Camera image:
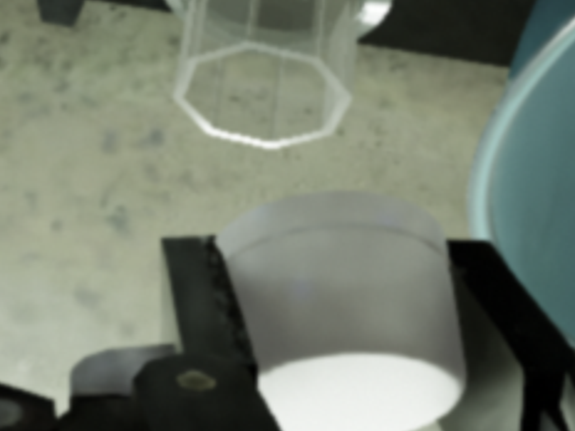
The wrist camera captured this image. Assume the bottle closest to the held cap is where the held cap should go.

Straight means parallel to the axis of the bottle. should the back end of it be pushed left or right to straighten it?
left
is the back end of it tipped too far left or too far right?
right
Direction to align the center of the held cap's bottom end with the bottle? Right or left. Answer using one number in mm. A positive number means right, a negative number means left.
-10
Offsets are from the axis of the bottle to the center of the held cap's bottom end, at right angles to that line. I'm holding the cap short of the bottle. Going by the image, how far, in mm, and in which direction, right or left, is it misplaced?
10 mm, right
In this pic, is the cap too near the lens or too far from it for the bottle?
Too far
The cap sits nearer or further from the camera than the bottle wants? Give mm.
Further, 3 mm.
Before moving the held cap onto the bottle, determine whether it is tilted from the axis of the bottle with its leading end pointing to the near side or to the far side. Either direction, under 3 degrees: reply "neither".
neither
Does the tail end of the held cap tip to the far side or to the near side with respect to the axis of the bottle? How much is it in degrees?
near side, 1.3 degrees
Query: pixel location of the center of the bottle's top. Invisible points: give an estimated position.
(260, 97)
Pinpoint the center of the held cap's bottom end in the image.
(325, 251)
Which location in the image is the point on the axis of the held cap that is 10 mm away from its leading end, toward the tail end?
(334, 324)
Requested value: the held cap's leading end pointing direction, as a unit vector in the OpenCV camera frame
[0.01, -0.80, 0.60]
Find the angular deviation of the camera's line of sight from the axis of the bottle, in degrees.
54.9 degrees
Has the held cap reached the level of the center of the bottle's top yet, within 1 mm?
no
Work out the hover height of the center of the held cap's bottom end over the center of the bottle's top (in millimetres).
20 mm
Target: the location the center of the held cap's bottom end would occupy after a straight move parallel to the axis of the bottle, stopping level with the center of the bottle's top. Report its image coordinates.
(336, 119)
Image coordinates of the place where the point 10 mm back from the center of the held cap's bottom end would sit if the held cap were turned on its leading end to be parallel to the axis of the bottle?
(320, 324)
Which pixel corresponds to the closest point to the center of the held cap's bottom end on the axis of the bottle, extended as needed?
(244, 229)
